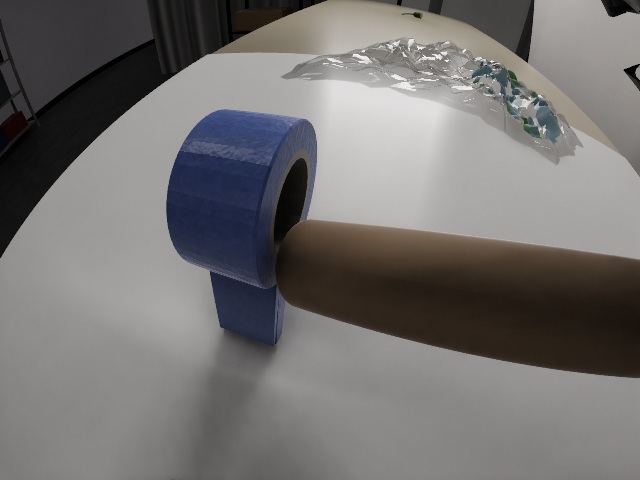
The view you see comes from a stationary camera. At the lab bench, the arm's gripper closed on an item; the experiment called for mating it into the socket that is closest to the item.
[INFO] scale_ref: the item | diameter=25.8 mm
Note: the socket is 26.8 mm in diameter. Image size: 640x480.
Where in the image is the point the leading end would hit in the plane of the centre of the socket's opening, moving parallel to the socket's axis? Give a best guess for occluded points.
[284, 257]
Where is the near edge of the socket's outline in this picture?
[279, 196]
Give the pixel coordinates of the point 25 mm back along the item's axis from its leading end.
[380, 278]
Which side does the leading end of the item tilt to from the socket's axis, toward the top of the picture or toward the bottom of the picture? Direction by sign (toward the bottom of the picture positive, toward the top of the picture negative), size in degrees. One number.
5
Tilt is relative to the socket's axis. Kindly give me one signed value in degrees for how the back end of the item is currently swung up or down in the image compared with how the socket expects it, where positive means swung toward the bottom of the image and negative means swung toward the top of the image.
-5°
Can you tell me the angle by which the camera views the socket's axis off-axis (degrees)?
75
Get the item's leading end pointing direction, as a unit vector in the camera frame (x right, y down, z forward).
[-0.82, -0.12, 0.56]
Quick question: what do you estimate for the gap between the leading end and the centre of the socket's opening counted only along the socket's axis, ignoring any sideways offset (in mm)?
5.3
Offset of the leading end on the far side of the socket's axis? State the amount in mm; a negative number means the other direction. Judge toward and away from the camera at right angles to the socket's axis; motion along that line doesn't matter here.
5.7
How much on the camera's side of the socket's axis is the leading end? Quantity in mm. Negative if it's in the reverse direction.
-5.7
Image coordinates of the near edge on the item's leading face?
[271, 260]
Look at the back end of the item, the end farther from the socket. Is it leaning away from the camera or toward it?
Toward it
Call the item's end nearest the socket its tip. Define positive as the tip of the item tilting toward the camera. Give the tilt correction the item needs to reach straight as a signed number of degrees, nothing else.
26
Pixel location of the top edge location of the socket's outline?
[305, 160]
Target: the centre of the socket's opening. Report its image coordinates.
[292, 205]
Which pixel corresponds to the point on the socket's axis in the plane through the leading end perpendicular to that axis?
[310, 210]
